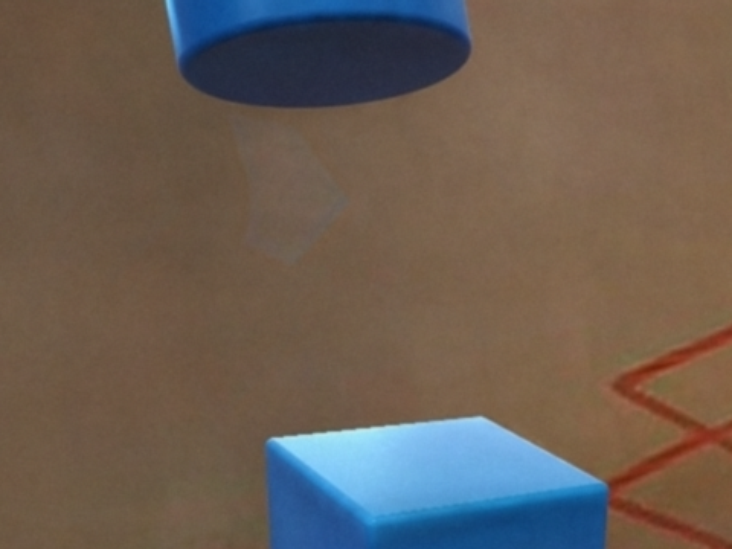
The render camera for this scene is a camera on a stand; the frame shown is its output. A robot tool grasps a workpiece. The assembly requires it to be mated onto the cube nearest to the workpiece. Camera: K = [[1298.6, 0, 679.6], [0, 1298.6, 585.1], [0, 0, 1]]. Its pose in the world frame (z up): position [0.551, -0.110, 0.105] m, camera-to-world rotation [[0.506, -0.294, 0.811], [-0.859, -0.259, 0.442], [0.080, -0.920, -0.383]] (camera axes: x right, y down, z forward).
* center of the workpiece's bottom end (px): (330, 68)
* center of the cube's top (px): (434, 460)
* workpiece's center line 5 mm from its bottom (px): (321, 19)
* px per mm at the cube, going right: 8.9
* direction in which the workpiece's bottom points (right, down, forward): [0.14, 0.98, 0.11]
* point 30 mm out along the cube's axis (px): (436, 186)
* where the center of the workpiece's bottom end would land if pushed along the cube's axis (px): (338, 443)
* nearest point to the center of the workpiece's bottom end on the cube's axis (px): (437, 79)
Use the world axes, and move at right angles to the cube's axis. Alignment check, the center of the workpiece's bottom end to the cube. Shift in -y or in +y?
-y
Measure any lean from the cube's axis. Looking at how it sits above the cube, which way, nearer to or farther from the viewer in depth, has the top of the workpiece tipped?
Away from the viewer
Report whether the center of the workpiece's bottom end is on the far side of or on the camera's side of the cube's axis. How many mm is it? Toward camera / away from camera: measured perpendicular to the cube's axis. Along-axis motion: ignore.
5.9 mm to the far side
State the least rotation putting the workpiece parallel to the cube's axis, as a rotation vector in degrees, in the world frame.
[19, -7, 0]
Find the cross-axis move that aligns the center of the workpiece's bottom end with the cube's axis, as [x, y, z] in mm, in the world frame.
[2.9, -11.9, 0.0]
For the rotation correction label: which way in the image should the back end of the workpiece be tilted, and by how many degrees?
Right, 9.1°
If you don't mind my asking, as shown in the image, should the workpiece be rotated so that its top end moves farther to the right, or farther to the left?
Its top end should move 9.1° farther to the right.
